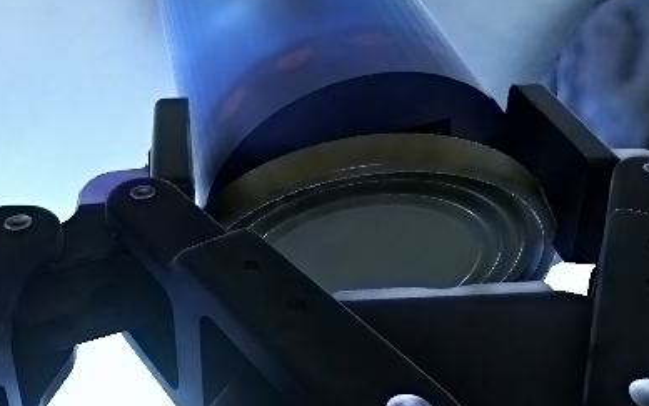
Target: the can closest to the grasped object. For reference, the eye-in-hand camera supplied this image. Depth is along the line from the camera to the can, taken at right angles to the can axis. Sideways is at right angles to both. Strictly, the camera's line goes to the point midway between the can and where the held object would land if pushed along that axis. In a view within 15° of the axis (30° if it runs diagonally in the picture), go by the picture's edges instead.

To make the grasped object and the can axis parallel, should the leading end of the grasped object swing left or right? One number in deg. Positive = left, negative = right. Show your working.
Leading end at (361,252)
10 mm back along its center line: (370,295)
If it were straight, that would be at (377,290)
The difference has a component of 8.2 px left
At about 5.13 px/mm, that's 8.2 / 5.13 = 1.6 mm
Its rear end leans asin(1.6 / 10) = 9° that way, so its leading end points right
=> 9
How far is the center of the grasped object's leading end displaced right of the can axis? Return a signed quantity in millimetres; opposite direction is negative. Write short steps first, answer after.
Leading end at (361,252), can at (364,207)
Gap along the axis ≈ 14.8 mm
Pushed straight on, it lands at (341,201)
Its miss has a component of 19.2 px left
Scale that way ≈ 4.54 px/mm
Offset = 19.2 / 4.54 = 4.2 mm
=> -4.2
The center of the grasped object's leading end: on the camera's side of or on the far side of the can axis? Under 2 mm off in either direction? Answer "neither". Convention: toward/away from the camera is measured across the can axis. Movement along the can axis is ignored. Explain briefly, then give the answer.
Leading end at (361,252), can at (364,207)
Gap along the axis ≈ 14.8 mm
Pushed straight on, it lands at (341,201)
Its miss has a component of 13.6 px towards the camera
Scale that way ≈ 3.03 px/mm
Offset = 13.6 / 3.03 = 4.5 mm
=> camera's side
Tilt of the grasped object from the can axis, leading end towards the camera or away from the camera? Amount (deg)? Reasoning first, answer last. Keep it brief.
Leading end at (361,252)
10 mm back along its center line: (370,295)
If it were straight, that would be at (377,290)
The difference has a component of 3.3 px away from the camera
At about 3.06 px/mm, that's 3.3 / 3.06 = 1.1 mm
Its rear end leans asin(1.1 / 10) = 6° that way, so its leading end points towards the camera
=> towards, 6°
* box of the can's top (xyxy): [203, 72, 520, 311]
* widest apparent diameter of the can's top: 327 px
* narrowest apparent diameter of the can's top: 216 px
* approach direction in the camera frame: [-0.18, -0.61, 0.77]
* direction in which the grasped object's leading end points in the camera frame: [-0.07, -0.73, 0.68]
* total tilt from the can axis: 11°
